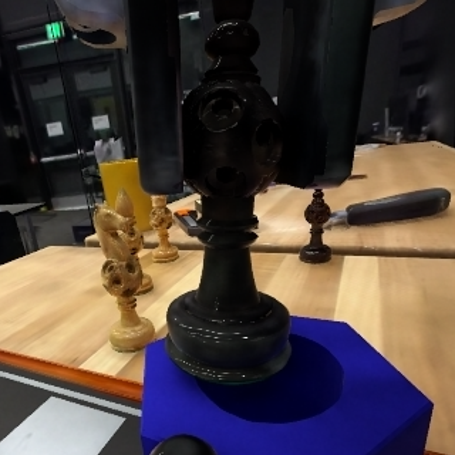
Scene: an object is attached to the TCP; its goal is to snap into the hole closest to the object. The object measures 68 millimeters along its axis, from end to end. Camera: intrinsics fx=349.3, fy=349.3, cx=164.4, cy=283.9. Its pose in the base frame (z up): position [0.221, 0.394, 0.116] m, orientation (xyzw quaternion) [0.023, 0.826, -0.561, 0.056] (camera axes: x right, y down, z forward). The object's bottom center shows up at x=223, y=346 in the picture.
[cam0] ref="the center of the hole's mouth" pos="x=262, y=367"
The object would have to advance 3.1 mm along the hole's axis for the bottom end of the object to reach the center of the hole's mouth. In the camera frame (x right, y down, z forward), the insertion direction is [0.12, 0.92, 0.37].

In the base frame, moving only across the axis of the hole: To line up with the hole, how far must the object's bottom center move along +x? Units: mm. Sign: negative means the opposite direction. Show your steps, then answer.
Move right ≈ 8.3 mm, along [-0.99, 0.15, 0.00]
Move to the far side ≈ -3.5 mm, along [-0.15, -0.99, 0.00]
x: 8.3 × -0.99 + -3.5 × -0.15 = -7.7 mm
Answer: -7.7

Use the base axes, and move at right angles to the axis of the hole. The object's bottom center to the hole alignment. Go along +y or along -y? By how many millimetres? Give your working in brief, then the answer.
Move right ≈ 8.3 mm, along [-0.99, 0.15, 0.00]
Move to the far side ≈ -3.5 mm, along [-0.15, -0.99, 0.00]
y: 8.3 × 0.15 + -3.5 × -0.99 = 4.7 mm
Answer: +y, 4.7 mm

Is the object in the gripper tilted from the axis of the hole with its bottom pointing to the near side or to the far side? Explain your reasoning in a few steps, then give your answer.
If it were straight, the object would be seen about 58° from end-on
It's seen about 61° from end-on
Its upper end leans 61 - 58 = 3° to the far side, so its bottom points to the near side
Answer: near side

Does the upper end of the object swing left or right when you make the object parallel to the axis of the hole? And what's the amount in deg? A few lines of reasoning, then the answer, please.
Bottom at x=223, y=346
50 mm back along its center line: x=231, y=104
If it were straight, that would be at x=207, y=105
The difference has a component of 24.1 px right
At about 5.66 px/mm, that's 24.1 / 5.66 = 4.3 mm
Its upper end leans asin(4.3 / 50) = 5° that way, so its bottom points left
Answer: left, 5°

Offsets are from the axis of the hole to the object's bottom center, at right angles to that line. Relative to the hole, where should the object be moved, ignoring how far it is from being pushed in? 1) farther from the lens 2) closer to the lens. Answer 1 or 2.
2

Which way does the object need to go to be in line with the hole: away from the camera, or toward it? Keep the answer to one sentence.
It needs to go toward the camera.

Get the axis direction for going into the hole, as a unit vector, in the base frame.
[0.00, 0.00, -1.00]

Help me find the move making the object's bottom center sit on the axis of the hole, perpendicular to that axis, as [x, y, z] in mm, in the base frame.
[-7.7, 4.8, 0.0]

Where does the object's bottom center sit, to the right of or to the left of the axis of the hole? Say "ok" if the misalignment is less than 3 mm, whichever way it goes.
left

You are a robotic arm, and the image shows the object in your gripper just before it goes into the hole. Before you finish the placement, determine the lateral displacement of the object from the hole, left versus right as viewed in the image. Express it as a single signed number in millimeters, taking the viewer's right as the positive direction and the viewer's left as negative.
-8.3 mm

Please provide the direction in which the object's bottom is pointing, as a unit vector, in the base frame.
[0.09, 0.04, -0.99]
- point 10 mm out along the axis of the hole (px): x=261, y=327
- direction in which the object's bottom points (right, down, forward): [0.02, 0.94, 0.33]
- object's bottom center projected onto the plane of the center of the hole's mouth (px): x=223, y=357
